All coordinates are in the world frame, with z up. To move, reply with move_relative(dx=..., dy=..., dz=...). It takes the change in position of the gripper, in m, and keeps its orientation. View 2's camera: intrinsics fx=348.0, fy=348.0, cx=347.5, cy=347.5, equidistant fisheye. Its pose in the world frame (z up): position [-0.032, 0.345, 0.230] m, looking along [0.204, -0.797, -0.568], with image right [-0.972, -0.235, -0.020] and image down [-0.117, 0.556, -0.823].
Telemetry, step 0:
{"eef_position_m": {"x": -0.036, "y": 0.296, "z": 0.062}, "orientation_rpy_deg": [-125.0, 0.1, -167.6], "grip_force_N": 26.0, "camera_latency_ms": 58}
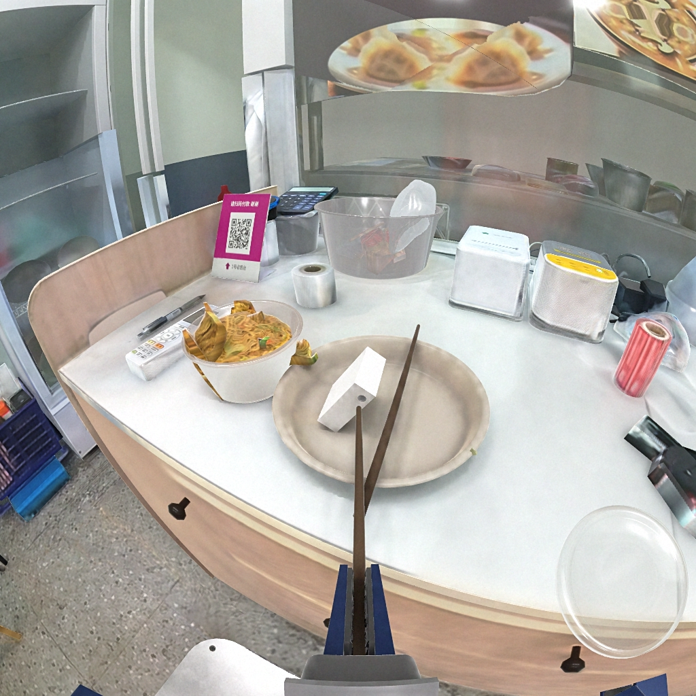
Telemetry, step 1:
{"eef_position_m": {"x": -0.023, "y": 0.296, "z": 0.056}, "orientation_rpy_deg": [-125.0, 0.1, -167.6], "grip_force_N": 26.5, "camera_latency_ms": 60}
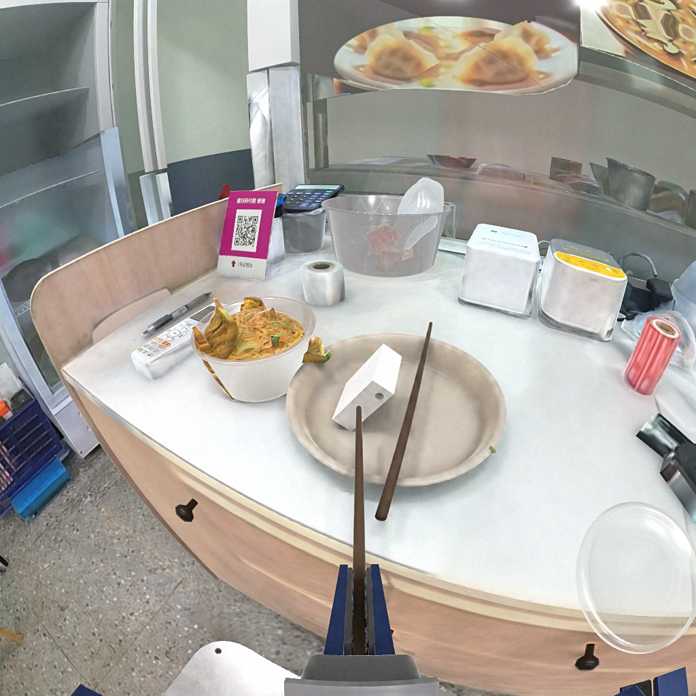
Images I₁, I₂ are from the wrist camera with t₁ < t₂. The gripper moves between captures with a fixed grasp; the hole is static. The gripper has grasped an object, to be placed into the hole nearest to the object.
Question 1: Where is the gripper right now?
{"x": -0.023, "y": 0.296, "z": 0.056}
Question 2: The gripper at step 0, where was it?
{"x": -0.036, "y": 0.296, "z": 0.062}
